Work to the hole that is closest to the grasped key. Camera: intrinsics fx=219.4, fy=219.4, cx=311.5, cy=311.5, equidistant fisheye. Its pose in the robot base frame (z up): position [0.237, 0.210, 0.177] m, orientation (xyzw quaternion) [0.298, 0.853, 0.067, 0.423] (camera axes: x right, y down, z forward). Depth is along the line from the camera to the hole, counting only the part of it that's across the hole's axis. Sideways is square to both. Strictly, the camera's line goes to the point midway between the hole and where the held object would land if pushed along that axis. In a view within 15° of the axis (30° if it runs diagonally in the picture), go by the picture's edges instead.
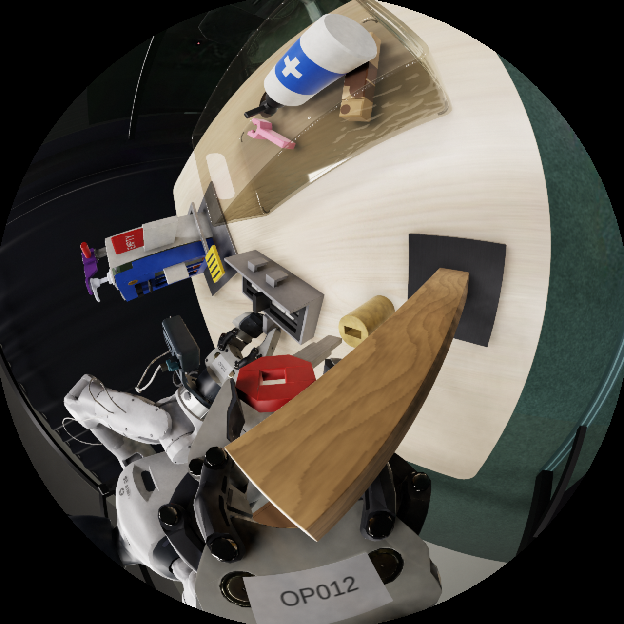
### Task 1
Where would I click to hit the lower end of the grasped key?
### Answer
(336, 337)
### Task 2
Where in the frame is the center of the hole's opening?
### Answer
(352, 332)
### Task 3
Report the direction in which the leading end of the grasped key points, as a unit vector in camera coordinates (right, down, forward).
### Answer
[0.59, -0.28, 0.76]
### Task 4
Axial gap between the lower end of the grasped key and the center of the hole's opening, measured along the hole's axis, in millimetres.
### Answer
17.0 mm
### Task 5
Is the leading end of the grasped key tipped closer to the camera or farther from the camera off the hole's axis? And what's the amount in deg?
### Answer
farther, 10 deg
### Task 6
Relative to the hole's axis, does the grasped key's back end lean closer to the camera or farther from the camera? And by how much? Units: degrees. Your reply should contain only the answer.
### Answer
closer, 10 deg
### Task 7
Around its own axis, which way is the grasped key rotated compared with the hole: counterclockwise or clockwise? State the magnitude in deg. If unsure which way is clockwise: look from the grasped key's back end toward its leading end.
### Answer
counterclockwise, 1 deg
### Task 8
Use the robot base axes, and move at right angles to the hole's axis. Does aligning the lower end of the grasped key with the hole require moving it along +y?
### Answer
yes
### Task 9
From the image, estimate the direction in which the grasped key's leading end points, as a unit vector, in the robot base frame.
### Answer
[0.17, 0.00, -0.98]
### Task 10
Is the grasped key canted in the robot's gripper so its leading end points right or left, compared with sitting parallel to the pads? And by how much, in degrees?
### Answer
right, 48 deg
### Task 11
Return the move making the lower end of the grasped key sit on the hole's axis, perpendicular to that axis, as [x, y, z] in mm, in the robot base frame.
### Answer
[-0.2, 4.2, 0.0]
